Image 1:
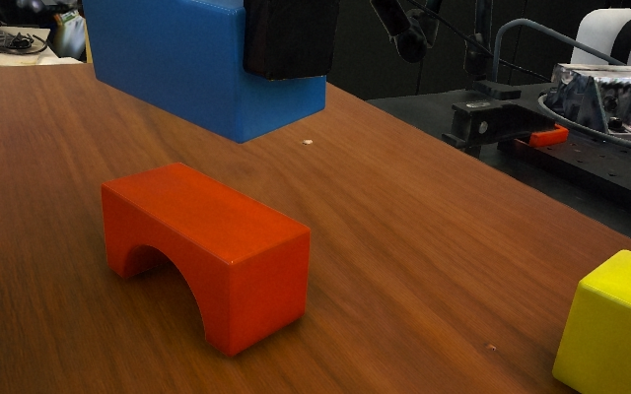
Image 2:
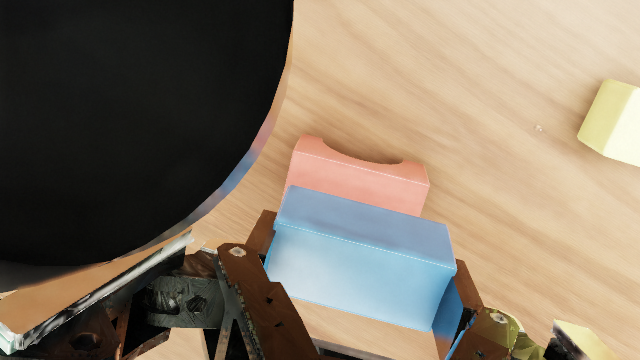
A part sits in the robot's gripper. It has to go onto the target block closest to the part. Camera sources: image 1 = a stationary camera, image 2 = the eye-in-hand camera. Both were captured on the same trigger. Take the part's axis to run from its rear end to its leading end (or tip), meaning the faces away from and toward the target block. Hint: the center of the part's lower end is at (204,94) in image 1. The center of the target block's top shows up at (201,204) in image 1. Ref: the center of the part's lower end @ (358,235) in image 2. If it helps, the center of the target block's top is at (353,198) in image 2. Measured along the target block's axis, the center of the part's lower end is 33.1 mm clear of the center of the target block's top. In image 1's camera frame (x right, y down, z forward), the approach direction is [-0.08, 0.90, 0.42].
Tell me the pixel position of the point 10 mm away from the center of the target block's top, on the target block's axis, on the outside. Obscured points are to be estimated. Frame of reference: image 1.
(201,171)
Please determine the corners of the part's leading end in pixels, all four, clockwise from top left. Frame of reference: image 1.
(93,80), (179,57), (328,110), (240,147)
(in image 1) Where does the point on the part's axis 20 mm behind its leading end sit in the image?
(196,15)
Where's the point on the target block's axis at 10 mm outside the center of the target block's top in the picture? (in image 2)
(352,206)
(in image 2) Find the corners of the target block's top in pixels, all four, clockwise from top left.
(293,149), (431,183), (411,244), (279,211)
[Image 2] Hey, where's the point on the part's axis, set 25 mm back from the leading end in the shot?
(355,274)
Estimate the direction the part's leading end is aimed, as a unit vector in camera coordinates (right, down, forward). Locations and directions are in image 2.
[0.11, -0.42, 0.90]
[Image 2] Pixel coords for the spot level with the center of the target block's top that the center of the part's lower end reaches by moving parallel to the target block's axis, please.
(360,203)
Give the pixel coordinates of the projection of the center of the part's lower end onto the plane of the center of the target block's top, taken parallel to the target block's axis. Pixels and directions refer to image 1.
(204,210)
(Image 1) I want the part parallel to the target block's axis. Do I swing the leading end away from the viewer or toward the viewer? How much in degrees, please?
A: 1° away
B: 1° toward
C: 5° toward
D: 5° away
C
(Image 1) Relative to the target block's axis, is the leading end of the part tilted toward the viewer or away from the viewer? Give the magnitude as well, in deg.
Away, 5°
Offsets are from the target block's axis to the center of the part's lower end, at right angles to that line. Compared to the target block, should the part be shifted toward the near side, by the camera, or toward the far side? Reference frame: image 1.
Toward the far side, 3.9 mm.
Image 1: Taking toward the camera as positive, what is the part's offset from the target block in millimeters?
3.9 mm
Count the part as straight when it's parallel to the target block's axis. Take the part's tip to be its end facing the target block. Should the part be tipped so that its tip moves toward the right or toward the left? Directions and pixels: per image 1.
Its tip should move toward the left.
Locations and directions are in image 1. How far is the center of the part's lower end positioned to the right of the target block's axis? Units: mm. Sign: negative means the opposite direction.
+0.8
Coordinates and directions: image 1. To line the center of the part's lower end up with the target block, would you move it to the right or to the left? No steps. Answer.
Left
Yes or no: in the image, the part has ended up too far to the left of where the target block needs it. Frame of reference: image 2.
No
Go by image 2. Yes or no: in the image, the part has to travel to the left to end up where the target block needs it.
Yes
